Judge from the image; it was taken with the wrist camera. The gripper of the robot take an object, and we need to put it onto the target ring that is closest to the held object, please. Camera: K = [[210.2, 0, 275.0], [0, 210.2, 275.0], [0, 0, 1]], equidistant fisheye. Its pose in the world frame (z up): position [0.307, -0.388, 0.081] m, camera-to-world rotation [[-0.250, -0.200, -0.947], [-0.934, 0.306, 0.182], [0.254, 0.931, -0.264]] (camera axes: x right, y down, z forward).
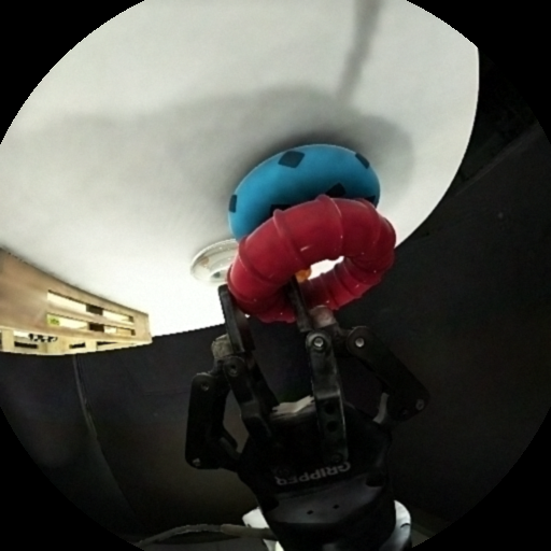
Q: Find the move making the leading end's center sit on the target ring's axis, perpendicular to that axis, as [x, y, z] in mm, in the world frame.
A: [1.3, -8.3, 0.0]
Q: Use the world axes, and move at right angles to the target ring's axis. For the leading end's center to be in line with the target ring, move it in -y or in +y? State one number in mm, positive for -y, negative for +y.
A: +8
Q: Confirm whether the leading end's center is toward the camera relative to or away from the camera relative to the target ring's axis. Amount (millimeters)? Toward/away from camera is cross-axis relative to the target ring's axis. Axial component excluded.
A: Away, 1 mm
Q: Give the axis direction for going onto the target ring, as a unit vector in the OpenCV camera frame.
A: [-0.25, -0.93, 0.26]
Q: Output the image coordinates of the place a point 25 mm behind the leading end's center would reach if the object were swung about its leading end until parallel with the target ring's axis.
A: (321, 292)
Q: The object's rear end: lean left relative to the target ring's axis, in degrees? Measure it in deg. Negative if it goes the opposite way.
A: -4.4
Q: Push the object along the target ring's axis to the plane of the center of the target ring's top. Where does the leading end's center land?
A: (302, 236)
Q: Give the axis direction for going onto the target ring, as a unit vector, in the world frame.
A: [0.00, 0.00, -1.00]
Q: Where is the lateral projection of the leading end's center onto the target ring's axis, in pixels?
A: (321, 247)
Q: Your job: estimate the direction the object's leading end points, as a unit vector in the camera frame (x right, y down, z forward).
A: [-0.24, -0.82, 0.51]
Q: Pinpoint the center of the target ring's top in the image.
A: (315, 230)
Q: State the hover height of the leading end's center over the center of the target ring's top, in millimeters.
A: 11 mm
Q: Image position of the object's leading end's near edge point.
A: (285, 203)
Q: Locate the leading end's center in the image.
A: (308, 252)
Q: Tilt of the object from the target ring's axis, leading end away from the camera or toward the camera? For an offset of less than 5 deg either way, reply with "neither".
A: Away
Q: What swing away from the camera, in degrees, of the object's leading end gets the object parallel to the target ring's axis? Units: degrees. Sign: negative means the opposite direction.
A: -14.9
